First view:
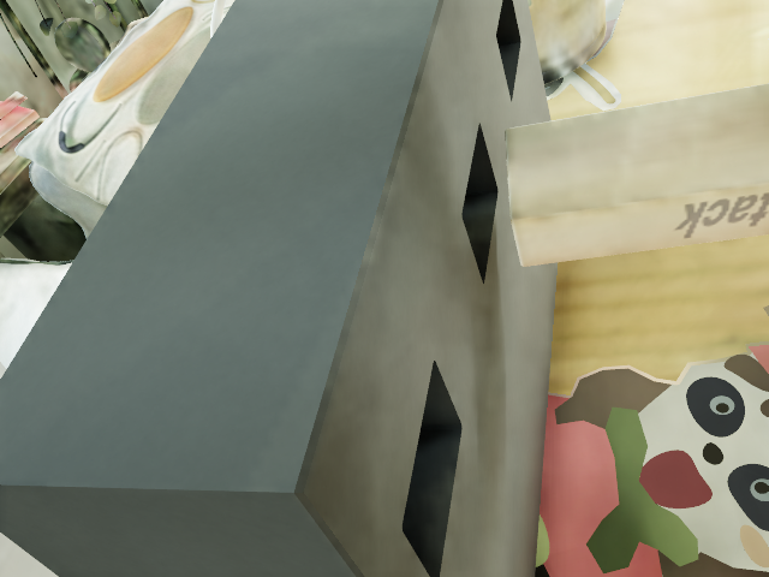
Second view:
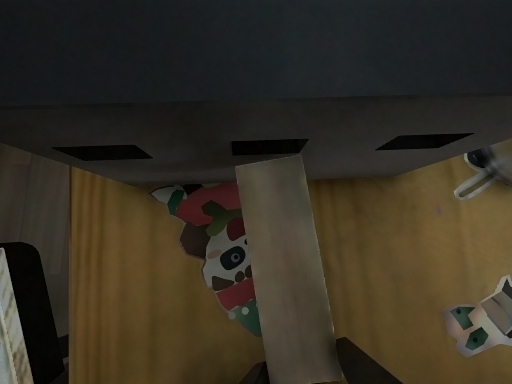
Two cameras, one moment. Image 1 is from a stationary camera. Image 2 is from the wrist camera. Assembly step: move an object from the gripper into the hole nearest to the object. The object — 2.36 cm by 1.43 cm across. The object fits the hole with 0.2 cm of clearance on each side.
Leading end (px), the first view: (512, 197)
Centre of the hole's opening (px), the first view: (481, 201)
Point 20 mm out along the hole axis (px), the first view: (587, 190)
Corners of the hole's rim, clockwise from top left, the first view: (479, 120), (498, 190), (483, 286), (461, 215)
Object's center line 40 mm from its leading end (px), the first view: (735, 163)
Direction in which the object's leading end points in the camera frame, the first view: [-0.96, 0.13, 0.24]
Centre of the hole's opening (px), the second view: (267, 147)
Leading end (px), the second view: (268, 163)
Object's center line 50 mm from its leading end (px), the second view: (292, 299)
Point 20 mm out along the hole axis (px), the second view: (270, 200)
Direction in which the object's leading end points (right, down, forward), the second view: [-0.16, -0.98, 0.08]
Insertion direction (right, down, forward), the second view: [-0.05, -0.99, 0.12]
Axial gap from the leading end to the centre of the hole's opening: 6.1 mm
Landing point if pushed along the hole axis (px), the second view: (267, 147)
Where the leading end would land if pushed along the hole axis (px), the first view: (481, 200)

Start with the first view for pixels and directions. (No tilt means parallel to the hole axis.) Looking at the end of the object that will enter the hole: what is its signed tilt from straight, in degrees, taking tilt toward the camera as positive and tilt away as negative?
7°

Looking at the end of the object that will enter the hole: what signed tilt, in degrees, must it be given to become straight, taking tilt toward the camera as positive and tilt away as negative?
-7°

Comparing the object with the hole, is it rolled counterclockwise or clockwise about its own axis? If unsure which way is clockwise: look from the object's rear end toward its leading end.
Counterclockwise

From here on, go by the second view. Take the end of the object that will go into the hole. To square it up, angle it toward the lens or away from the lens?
Away from the lens

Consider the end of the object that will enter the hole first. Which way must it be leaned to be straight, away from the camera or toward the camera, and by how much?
Away from the camera, 3°
